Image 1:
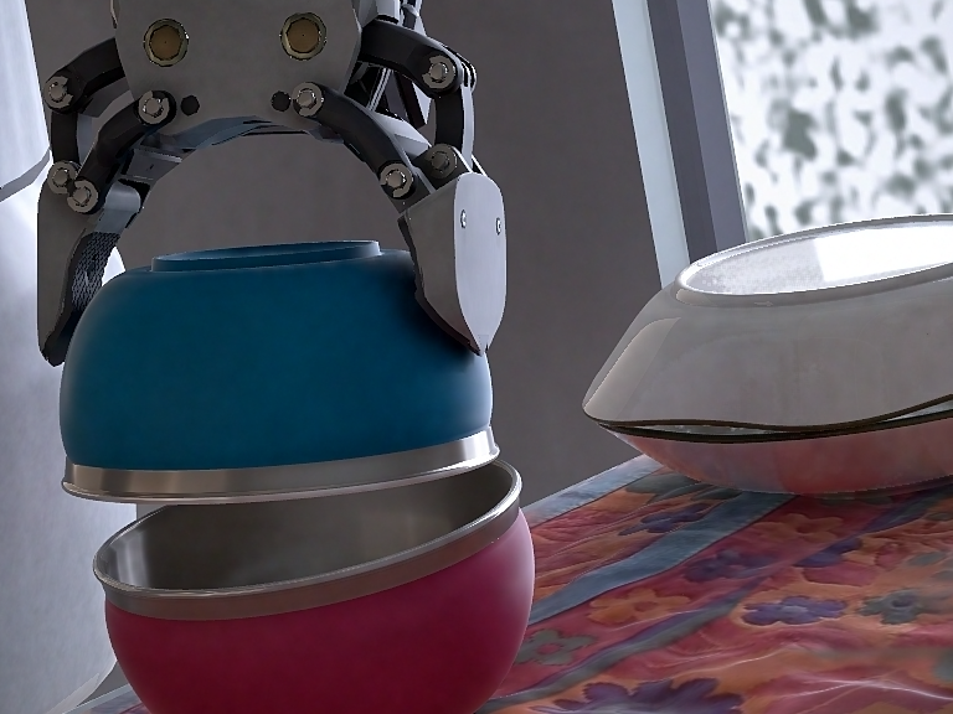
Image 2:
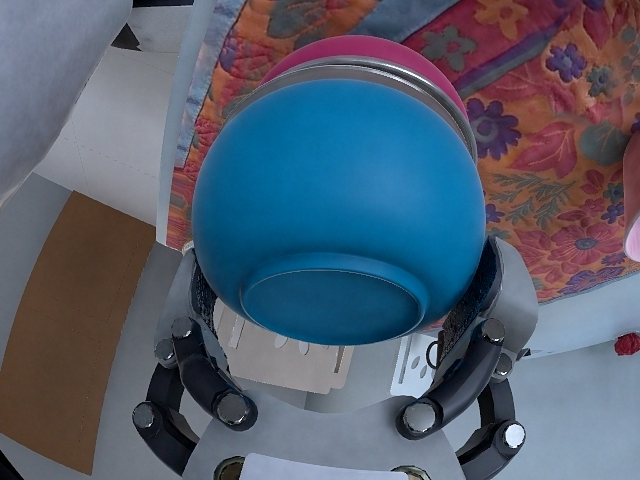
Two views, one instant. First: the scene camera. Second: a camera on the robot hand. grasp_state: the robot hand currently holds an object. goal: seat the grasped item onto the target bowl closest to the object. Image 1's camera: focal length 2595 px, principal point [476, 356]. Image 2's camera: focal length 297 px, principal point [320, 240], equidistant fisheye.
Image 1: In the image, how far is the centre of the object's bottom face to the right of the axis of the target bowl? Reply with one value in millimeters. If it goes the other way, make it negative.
-4
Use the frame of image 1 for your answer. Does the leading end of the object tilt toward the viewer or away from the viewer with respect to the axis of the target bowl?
toward
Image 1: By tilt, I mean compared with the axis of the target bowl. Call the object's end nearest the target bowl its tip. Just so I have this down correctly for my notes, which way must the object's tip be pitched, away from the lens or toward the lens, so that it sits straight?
Away
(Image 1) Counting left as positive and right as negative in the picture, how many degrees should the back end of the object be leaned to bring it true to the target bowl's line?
7°
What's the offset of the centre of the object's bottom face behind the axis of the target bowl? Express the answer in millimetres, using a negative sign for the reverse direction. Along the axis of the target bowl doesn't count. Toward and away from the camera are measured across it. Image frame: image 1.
+3
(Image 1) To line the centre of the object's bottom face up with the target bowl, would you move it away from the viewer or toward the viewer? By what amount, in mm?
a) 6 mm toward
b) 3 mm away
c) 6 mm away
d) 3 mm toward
d
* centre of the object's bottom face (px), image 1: [281, 469]
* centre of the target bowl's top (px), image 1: [306, 515]
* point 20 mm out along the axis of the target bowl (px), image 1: [292, 447]
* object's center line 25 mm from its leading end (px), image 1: [275, 381]
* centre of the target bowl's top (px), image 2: [353, 173]
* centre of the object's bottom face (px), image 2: [340, 192]
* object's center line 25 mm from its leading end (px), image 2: [337, 234]
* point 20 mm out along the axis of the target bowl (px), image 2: [349, 205]
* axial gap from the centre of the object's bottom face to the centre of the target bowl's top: 14 mm
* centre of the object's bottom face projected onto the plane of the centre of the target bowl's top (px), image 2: [343, 171]
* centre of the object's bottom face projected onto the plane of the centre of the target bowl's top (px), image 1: [291, 516]
